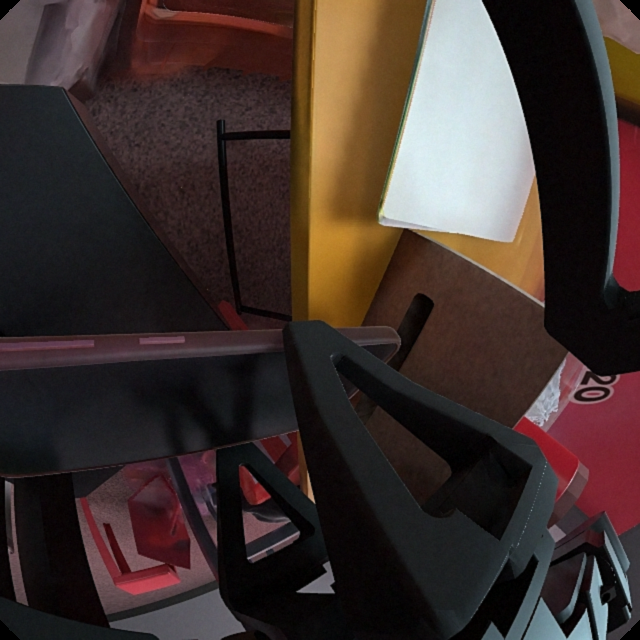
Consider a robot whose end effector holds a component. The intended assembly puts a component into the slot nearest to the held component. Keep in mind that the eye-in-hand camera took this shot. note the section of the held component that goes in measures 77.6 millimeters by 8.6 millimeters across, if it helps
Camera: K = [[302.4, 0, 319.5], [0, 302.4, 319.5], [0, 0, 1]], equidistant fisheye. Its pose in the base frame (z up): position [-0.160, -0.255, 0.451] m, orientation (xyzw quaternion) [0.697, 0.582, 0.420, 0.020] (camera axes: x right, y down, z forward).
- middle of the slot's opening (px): [389, 366]
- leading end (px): [356, 382]
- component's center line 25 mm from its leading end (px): [317, 391]
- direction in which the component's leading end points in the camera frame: [0.76, -0.01, 0.65]
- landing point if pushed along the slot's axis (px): [377, 377]
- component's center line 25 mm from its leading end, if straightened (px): [317, 391]
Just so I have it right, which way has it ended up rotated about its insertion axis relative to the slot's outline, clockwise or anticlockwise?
Clockwise
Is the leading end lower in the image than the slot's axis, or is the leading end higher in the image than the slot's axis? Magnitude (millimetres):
4.1 mm lower
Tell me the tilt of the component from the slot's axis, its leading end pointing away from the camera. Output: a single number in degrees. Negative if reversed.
0
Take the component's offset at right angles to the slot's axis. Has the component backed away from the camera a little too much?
Yes
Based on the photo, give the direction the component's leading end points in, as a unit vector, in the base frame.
[0.36, 0.93, 0.00]
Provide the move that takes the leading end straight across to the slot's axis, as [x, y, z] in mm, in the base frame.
[-9.3, 3.5, 3.4]
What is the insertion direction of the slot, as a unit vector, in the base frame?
[0.35, 0.94, 0.00]
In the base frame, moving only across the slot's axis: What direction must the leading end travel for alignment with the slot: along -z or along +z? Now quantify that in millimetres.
3.4 mm +z
